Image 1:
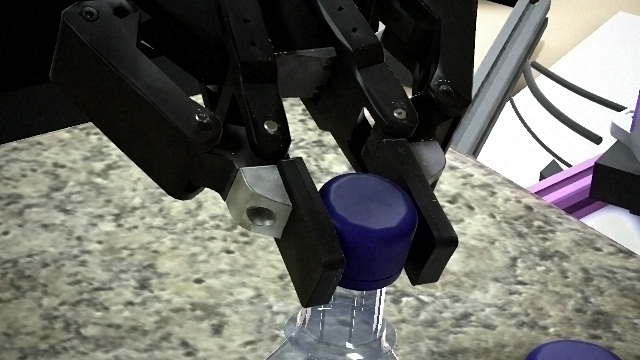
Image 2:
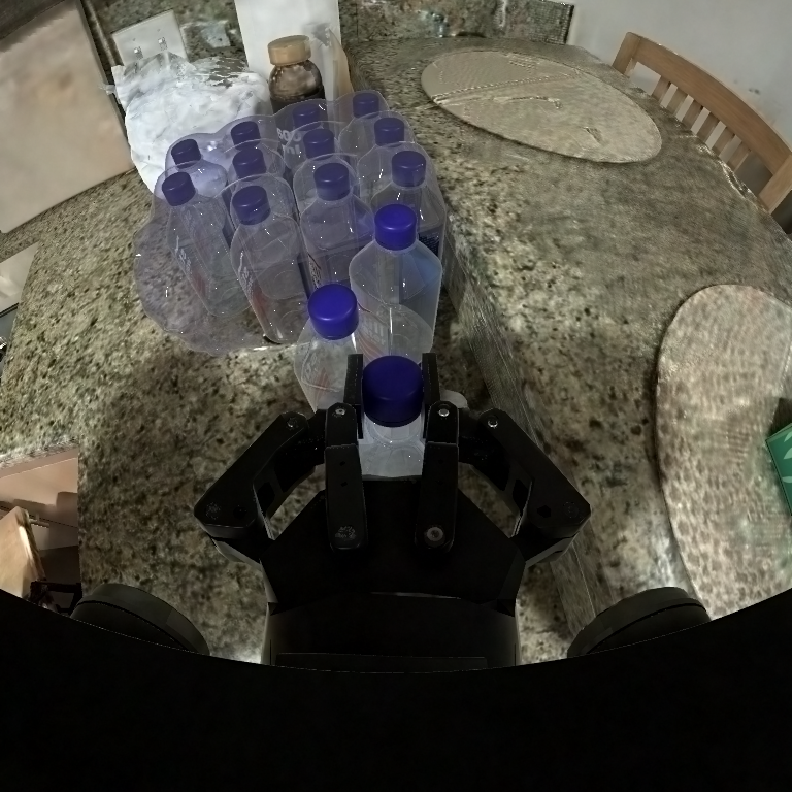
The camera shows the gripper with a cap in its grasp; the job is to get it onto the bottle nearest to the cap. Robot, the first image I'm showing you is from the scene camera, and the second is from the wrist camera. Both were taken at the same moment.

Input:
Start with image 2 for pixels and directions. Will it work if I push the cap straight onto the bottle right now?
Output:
No. Tilt the cap's tail end 15.9° to the near side, pivoting on its lower end. Shift the cap 1.8 mm right. Then slide it straight on.
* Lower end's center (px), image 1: [353, 255]
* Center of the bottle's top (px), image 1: [346, 275]
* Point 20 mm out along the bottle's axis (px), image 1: [353, 214]
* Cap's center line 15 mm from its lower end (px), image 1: [364, 216]
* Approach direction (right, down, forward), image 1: [-0.09, 0.89, 0.45]
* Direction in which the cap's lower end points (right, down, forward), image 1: [-0.21, 0.74, 0.64]
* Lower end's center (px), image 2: [392, 403]
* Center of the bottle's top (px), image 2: [396, 407]
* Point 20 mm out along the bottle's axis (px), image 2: [396, 390]
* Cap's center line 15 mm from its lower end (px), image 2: [392, 382]
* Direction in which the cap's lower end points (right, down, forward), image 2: [0.01, 0.64, 0.77]
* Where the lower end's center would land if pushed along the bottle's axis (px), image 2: [393, 408]
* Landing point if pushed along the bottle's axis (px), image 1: [351, 274]
